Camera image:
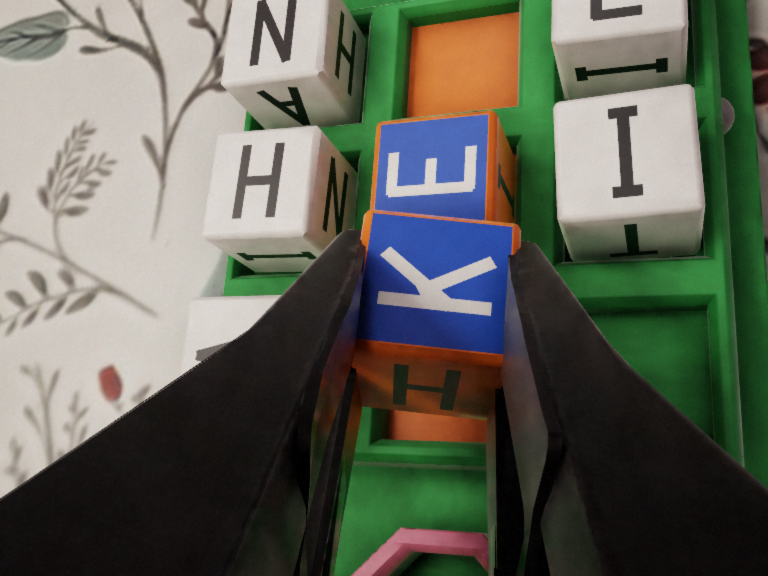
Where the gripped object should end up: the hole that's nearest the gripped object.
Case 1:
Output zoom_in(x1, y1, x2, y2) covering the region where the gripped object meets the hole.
zoom_in(280, 220, 620, 560)
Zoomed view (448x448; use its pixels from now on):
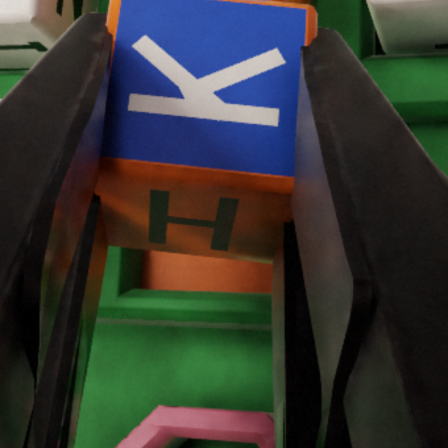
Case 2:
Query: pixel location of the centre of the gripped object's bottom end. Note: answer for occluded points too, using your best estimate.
(195, 170)
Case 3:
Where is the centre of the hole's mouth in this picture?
(216, 200)
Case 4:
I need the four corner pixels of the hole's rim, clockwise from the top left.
(132, 111), (312, 106), (309, 300), (120, 294)
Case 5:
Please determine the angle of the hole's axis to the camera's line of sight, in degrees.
18 degrees
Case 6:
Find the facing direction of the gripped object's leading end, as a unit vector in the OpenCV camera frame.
[0.00, 0.48, 0.88]
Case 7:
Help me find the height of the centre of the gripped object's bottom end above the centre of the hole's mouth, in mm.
16.6 mm
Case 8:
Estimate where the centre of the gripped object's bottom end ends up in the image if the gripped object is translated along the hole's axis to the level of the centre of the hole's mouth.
(232, 199)
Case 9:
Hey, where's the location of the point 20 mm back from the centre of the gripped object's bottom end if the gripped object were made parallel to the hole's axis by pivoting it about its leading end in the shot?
(135, 122)
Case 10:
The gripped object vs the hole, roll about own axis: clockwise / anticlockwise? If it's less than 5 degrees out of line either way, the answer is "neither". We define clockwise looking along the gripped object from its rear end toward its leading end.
neither
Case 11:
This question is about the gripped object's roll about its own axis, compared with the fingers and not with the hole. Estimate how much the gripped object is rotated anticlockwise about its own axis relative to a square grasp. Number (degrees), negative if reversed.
-1
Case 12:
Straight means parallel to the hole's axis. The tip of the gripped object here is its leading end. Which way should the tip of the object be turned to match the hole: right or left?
Right
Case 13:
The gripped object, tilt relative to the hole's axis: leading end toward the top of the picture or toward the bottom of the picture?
down
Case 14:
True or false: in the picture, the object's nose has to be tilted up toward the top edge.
True
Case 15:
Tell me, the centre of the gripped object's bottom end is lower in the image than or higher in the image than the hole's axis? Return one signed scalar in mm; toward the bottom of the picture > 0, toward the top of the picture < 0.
0.0
